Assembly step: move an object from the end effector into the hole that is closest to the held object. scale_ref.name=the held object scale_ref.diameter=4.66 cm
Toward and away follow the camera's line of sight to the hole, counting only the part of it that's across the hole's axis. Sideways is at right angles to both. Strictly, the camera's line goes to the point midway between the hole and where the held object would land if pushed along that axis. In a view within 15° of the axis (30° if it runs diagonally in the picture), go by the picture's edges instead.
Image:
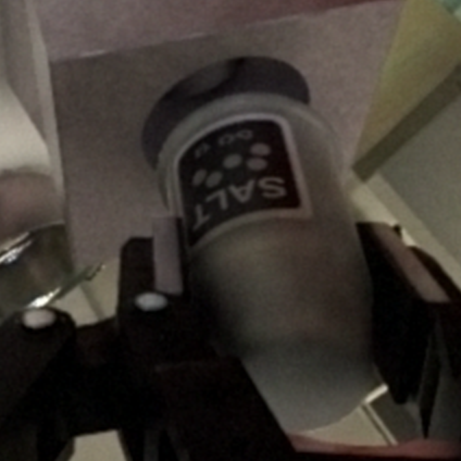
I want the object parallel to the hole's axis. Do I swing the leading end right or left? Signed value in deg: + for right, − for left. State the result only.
-7.1

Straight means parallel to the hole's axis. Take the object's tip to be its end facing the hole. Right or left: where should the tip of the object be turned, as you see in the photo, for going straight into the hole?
left

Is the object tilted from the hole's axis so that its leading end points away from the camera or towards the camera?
away

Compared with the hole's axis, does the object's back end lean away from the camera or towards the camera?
towards

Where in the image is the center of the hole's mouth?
(225,125)

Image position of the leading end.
(247,169)

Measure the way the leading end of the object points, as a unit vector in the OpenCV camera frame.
[0.06, -0.58, 0.81]

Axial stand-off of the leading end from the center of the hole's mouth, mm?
17 mm

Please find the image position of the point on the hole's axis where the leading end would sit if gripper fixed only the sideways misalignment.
(246,170)

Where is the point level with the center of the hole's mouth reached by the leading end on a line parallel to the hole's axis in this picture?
(226,123)
